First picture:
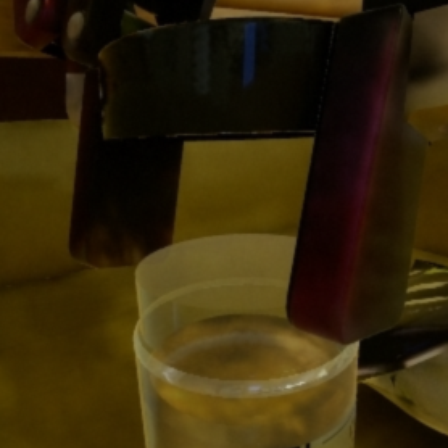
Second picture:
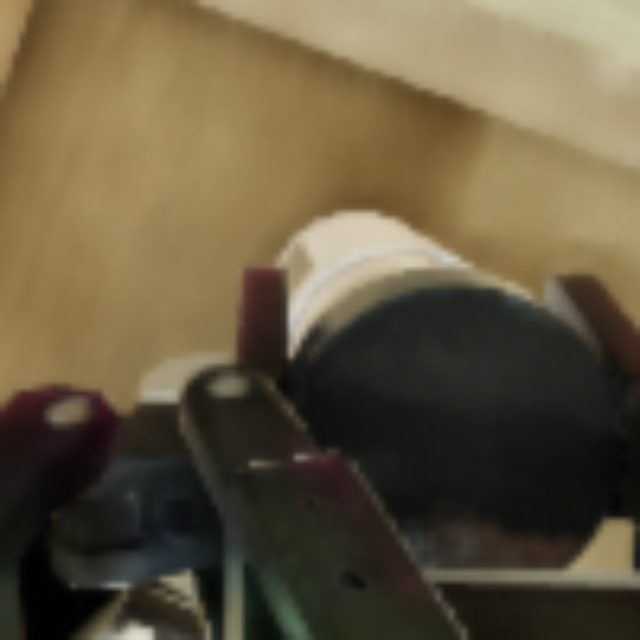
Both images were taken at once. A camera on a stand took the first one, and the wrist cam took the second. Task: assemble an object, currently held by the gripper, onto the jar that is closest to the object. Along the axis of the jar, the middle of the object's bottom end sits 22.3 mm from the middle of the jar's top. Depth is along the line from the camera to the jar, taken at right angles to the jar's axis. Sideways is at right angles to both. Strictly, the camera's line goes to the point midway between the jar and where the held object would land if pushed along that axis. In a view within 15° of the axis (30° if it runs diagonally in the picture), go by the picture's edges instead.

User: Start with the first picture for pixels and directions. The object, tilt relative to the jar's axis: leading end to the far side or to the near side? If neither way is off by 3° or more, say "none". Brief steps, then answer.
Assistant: If it were straight, the object would be seen about 87° from end-on
It's seen about 91° from end-on
Its tail end leans 91 - 87 = 4° to the far side, so its leading end points to the near side
Answer: near side
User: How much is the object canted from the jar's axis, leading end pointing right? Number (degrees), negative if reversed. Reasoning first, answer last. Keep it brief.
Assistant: Leading end at (239, 137)
10 mm back along its center line: (238, 74)
If it were straight, that would be at (238, 74)
The difference has a component of 0.5 px right
At about 6.17 px/mm, that's 0.5 / 6.17 = 0.1 mm
Its tail end leans asin(0.1 / 10) = 1° that way, so its leading end points left
Answer: -1
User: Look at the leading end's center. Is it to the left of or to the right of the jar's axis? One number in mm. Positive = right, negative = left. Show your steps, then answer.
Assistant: Leading end at (239, 137), jar at (242, 261)
Gap along the axis ≈ 22.3 mm
Pushed straight on, it lands at (242, 261)
Its miss has a component of 0.7 px right
Scale that way ≈ 5.42 px/mm
Offset = 0.7 / 5.42 = 0.1 mm
Answer: 0.1
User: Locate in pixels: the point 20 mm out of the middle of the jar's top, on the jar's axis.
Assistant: (239, 151)
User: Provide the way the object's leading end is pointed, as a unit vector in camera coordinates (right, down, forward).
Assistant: [0.03, 0.98, 0.21]
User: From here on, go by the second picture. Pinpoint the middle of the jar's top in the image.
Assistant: (412, 384)
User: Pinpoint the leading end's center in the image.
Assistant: (434, 421)
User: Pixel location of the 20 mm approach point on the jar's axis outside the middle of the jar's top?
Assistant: (433, 418)
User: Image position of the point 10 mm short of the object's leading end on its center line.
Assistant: (450, 447)
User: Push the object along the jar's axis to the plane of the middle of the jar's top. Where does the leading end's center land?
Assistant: (410, 383)
